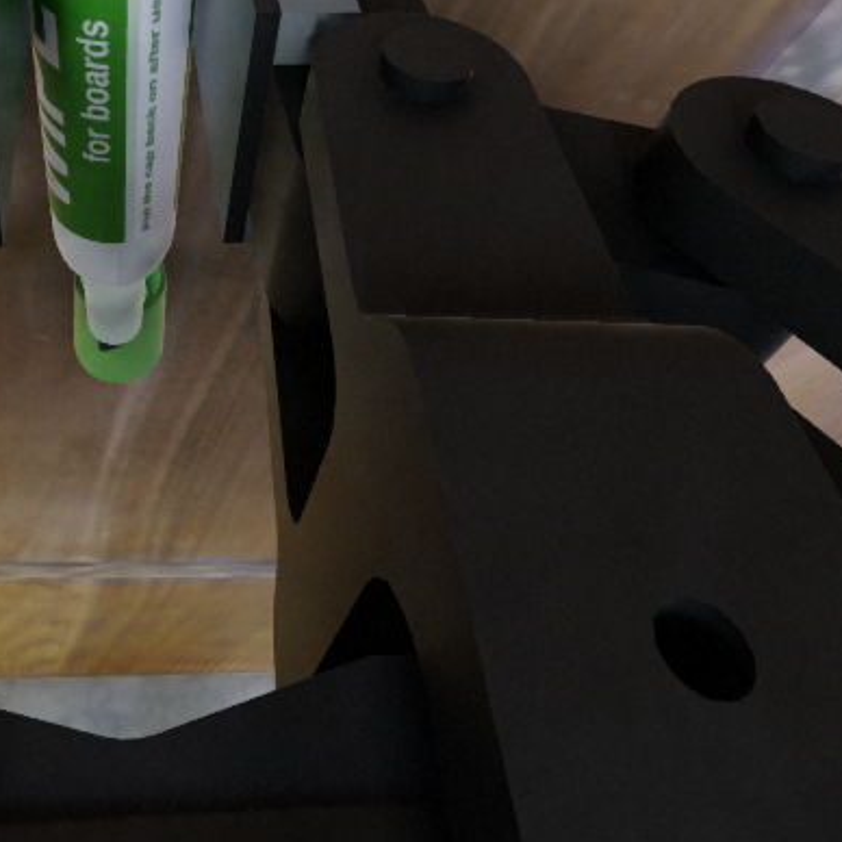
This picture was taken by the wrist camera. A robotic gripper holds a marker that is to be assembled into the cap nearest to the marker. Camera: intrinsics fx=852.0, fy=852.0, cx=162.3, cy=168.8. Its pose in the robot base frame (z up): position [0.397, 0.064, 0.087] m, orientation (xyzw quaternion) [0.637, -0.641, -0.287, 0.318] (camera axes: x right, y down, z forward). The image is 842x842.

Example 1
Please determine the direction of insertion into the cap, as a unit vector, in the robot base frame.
[-1.00, 0.04, 0.00]
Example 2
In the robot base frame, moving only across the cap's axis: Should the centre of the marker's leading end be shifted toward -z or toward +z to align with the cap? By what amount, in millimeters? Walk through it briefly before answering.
Move to the right ≈ 1.7 mm, along [-0.04, -1.00, 0.02]
Move further from the camera ≈ 14.6 mm, along [0.00, -0.02, -1.00]
z: 1.7 × 0.02 + 14.6 × -1.0 = -14.6 mm
Answer: 14.6 mm -z
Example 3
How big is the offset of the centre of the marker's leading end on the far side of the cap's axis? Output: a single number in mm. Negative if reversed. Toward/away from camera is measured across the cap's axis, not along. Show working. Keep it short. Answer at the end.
Leading end at (109, 347), cap at (120, 275)
Gap along the axis ≈ 2.0 mm
Pushed straight in, it lands at (109, 353)
Its miss has a component of 78.1 px nearer to the camera
Scale that way ≈ 5.36 px/mm
Offset = 78.1 / 5.36 = 14.6 mm
Answer: -14.6
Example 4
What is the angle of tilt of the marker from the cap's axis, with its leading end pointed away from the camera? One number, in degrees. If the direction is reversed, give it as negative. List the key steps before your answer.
If it were straight, the marker would be seen about 27° from end-on
It's seen about 32° from end-on
Its rear end leans 32 - 27 = 5° further from the camera, so its leading end points nearer to the camera
Answer: -5
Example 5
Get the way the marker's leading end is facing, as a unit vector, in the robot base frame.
[-1.00, 0.03, 0.07]
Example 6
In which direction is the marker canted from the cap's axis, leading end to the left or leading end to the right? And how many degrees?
1° right
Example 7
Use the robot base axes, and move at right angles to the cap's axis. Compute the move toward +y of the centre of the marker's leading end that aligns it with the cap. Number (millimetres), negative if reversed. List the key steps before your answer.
Move to the right ≈ 1.7 mm, along [-0.04, -1.00, 0.02]
Move further from the camera ≈ 14.6 mm, along [0.00, -0.02, -1.00]
y: 1.7 × -1.0 + 14.6 × -0.02 = -2.0 mm
Answer: -2.0
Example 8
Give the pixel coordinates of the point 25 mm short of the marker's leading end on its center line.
(107, 249)
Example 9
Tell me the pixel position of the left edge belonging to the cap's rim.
(80, 275)
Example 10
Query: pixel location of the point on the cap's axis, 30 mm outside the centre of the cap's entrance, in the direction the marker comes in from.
(123, 163)
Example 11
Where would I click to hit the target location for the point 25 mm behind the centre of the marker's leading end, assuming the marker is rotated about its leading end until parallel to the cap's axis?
(109, 260)
